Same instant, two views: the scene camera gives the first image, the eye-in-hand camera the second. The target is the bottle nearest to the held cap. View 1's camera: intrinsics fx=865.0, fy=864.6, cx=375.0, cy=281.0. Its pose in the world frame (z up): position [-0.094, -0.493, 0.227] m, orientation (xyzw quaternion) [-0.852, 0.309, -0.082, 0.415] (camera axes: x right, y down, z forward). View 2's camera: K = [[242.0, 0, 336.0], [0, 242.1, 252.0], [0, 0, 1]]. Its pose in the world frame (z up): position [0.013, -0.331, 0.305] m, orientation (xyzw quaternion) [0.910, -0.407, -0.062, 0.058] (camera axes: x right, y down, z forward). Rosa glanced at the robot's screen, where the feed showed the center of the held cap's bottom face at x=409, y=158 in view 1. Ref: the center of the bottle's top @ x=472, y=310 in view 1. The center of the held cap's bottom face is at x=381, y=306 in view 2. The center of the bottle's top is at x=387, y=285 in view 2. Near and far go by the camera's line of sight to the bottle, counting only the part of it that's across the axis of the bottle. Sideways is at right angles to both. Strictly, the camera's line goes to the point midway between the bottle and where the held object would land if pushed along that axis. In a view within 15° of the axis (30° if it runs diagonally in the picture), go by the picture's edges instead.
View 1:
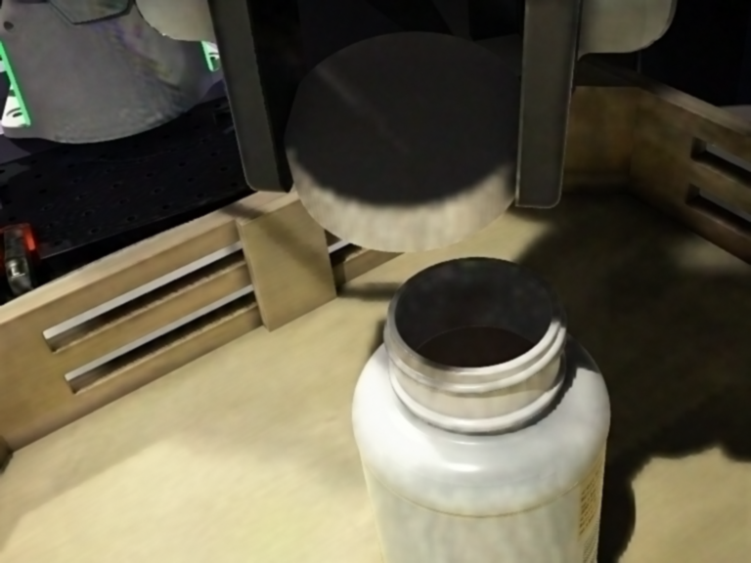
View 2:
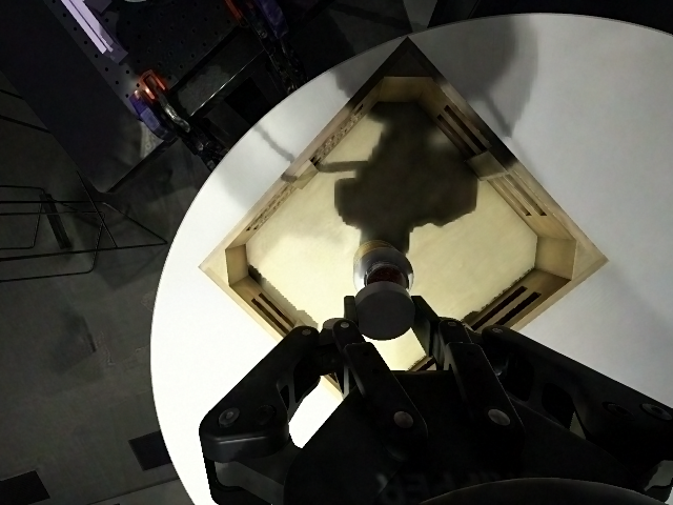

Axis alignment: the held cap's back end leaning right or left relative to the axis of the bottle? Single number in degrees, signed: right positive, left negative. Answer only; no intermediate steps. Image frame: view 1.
+0.5

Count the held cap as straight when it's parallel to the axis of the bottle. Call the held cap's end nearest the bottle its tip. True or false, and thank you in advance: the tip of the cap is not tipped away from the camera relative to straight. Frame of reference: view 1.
False

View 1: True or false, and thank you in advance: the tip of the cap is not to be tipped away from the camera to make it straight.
True

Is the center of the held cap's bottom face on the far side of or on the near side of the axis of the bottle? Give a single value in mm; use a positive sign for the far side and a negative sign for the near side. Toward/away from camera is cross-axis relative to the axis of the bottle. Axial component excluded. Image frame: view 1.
-1.4

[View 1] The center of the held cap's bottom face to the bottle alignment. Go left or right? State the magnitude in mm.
Right, 9.4 mm

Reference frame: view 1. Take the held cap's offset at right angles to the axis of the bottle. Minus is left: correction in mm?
9.4 mm
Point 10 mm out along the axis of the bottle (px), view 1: x=470, y=272
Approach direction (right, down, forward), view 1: [0.12, 0.76, 0.64]
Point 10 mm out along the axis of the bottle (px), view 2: x=389, y=289
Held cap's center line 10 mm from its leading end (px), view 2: x=384, y=316
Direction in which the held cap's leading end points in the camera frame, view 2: [0.00, -0.41, 0.91]
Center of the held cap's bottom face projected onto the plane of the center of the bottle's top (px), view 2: x=376, y=289
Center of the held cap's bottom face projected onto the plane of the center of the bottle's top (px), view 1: x=426, y=319
